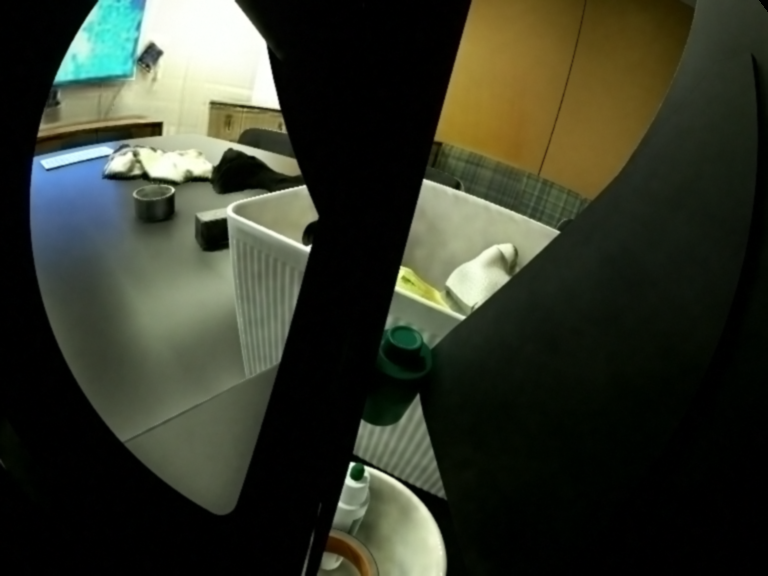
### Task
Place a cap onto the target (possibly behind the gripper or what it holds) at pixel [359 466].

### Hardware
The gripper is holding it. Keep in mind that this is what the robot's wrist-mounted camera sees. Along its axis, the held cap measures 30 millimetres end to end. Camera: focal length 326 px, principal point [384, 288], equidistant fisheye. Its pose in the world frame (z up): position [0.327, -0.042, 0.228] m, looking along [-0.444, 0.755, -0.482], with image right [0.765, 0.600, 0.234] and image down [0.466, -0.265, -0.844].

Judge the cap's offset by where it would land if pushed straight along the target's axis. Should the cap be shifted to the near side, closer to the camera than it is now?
Yes
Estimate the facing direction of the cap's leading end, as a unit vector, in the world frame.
[-0.03, 0.04, -1.00]
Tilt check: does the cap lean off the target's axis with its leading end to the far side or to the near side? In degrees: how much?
3° to the far side
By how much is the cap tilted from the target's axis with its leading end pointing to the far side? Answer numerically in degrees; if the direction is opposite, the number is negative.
3
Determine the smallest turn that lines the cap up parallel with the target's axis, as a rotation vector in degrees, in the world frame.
[-2, -2, 0]
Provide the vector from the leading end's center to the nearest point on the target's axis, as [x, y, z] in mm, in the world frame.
[3.7, -5.0, 0.0]
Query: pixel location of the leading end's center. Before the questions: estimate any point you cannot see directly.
[378, 404]
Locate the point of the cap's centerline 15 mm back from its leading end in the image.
[390, 373]
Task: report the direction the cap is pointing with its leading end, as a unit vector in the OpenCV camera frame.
[-0.23, 0.82, 0.53]
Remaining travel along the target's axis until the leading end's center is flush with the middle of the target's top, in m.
0.0301 m
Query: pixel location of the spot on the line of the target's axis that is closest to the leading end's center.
[377, 420]
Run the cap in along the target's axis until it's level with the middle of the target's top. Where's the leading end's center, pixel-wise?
[360, 452]
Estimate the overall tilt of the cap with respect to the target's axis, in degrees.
3
